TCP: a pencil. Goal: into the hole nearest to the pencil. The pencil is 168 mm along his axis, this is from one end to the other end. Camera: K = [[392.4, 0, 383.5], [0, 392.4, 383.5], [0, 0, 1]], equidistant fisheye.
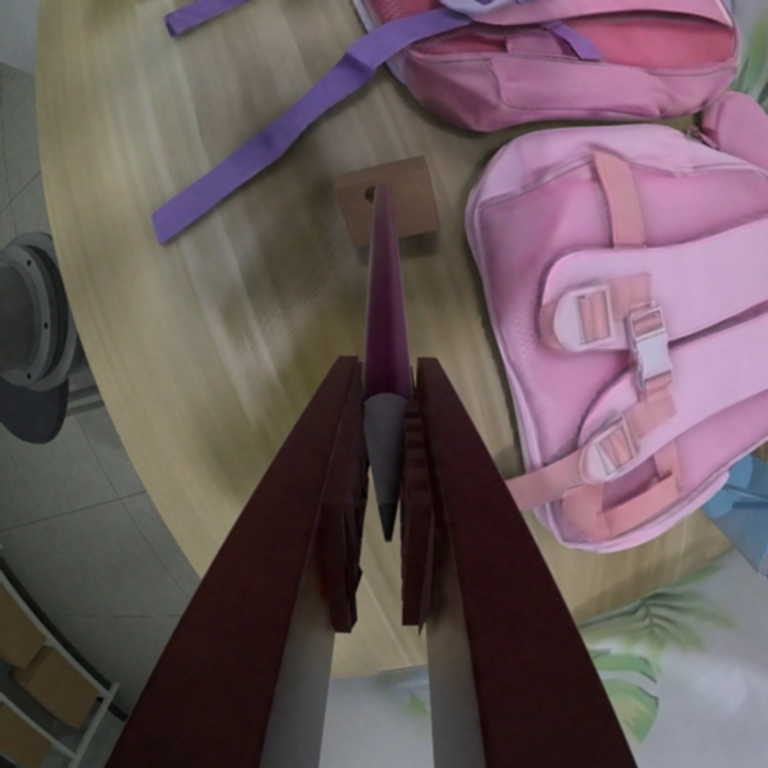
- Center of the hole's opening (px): (374, 194)
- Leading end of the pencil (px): (383, 190)
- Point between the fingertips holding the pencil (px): (386, 411)
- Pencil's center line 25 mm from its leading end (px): (383, 202)
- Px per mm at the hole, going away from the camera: 1.8
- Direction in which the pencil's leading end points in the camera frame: [-0.01, -0.65, 0.76]
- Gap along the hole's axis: 13.7 mm
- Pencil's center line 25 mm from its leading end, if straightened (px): (384, 211)
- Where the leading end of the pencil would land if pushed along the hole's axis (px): (382, 181)

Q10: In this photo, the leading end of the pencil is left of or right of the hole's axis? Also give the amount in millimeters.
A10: 4.4 mm right

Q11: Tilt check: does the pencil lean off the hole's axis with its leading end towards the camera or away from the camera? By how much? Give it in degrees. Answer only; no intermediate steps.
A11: 9° away

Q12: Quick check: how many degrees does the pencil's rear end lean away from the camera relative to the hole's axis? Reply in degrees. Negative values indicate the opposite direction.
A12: -9

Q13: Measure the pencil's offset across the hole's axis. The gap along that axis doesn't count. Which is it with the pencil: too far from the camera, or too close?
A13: Too close to the camera, 7.6 mm.

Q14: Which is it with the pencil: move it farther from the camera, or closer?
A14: Move it farther from the camera, 7.6 mm.
